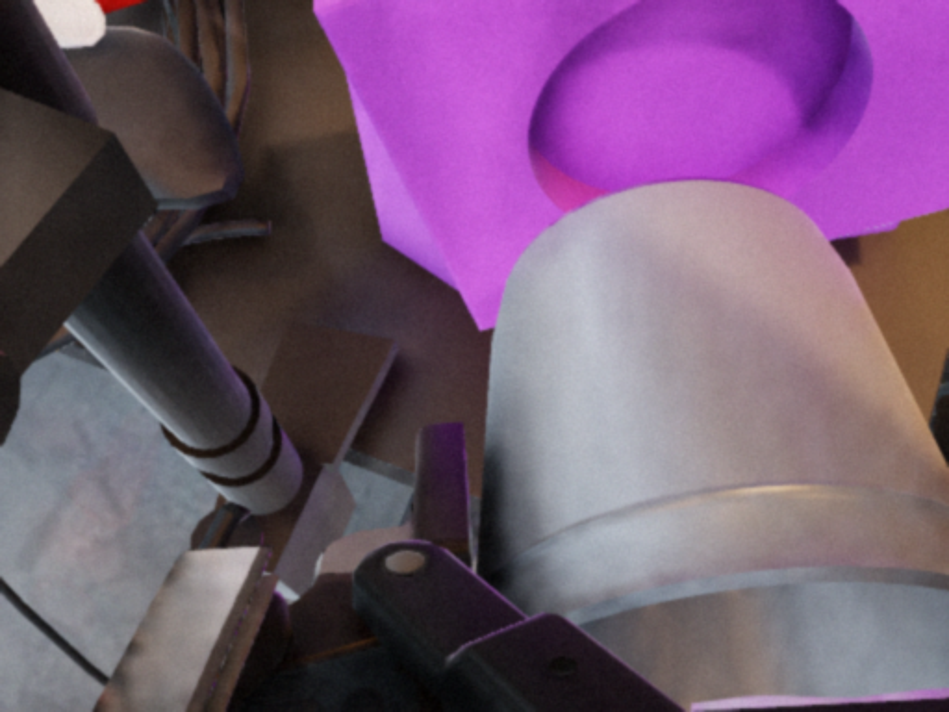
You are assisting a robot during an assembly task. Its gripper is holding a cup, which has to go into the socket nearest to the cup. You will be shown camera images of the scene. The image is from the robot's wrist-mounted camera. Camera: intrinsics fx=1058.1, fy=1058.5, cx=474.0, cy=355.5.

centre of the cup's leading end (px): (661, 287)
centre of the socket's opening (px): (697, 123)
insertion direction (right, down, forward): [-0.11, -0.82, 0.56]
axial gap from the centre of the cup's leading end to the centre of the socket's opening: 33 mm
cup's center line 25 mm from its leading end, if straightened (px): (692, 406)
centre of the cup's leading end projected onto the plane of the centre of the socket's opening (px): (626, 154)
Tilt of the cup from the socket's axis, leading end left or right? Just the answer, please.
right
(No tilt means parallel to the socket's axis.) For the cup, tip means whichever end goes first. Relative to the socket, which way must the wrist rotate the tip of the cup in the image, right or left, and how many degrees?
Left, 3 degrees
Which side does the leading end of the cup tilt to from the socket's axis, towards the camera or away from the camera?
away
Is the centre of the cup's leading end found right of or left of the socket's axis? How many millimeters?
15 mm left
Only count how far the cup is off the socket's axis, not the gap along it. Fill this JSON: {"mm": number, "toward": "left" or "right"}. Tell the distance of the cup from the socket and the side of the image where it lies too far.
{"mm": 15, "toward": "left"}
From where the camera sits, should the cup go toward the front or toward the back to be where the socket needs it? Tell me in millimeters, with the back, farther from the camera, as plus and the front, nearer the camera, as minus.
-2 mm
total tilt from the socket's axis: 4°
